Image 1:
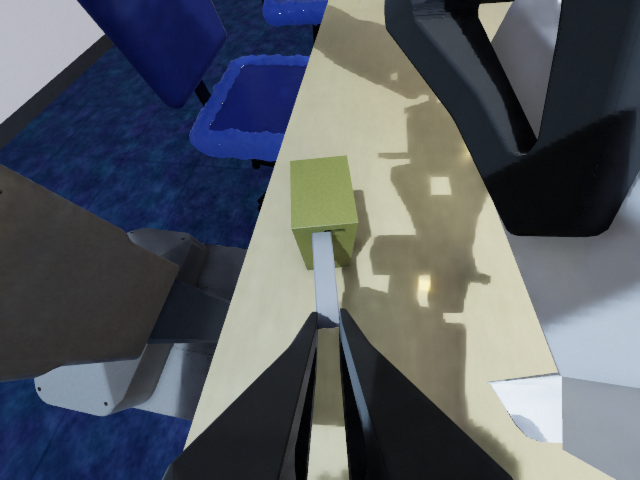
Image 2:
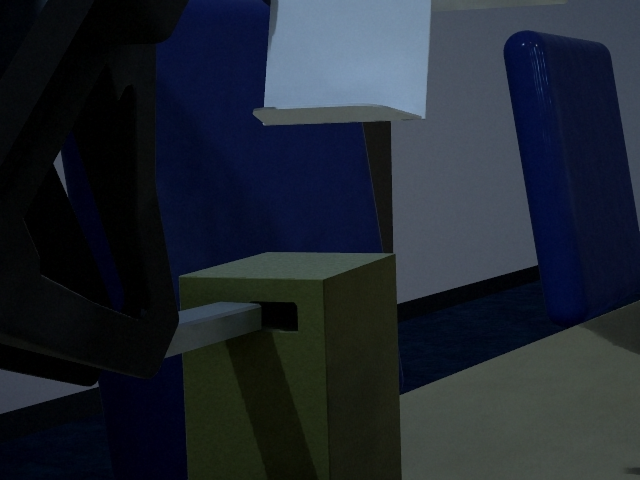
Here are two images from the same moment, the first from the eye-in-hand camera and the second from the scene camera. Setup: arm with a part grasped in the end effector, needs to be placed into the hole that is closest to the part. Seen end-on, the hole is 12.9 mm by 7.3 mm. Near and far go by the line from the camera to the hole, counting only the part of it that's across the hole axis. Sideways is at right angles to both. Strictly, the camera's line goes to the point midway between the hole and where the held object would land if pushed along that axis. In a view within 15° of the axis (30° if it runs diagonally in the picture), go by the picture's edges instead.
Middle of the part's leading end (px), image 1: [321, 234]
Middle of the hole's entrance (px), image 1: [335, 232]
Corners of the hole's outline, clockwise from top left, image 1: [324, 230], [345, 228], [345, 234], [324, 236]
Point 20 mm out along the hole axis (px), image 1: [338, 263]
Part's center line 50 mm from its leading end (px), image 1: [328, 322]
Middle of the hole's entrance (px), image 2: [272, 317]
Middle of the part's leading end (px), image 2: [239, 315]
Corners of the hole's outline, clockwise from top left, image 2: [247, 301], [297, 302], [298, 333], [248, 331]
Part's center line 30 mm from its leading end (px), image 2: [177, 331]
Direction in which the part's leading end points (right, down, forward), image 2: [0.38, -0.06, 0.92]
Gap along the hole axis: 1 mm
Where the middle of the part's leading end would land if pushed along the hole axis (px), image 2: [241, 314]
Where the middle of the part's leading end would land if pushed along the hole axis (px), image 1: [321, 233]
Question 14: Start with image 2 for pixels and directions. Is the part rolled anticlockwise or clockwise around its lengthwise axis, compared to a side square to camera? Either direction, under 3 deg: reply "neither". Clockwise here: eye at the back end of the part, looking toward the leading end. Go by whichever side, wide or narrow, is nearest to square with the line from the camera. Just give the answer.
Clockwise
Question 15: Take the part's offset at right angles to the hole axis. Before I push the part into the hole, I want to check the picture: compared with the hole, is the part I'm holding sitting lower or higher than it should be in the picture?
higher
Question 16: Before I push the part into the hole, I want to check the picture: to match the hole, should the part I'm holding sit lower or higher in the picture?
lower
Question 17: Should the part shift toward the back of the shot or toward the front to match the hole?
Toward the front
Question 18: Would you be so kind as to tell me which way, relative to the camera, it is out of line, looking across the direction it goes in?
Away from the camera
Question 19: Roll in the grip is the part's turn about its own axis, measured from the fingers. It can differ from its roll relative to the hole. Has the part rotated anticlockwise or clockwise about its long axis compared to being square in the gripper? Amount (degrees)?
Anticlockwise, 1 deg
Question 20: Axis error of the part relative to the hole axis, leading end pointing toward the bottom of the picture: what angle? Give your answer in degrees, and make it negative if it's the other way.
3
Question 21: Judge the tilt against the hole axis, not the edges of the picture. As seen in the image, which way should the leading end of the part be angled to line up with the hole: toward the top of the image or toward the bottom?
top
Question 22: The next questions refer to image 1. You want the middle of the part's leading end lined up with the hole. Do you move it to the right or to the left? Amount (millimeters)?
Right, 8 mm
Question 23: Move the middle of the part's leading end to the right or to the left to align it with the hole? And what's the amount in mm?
Right, 8 mm
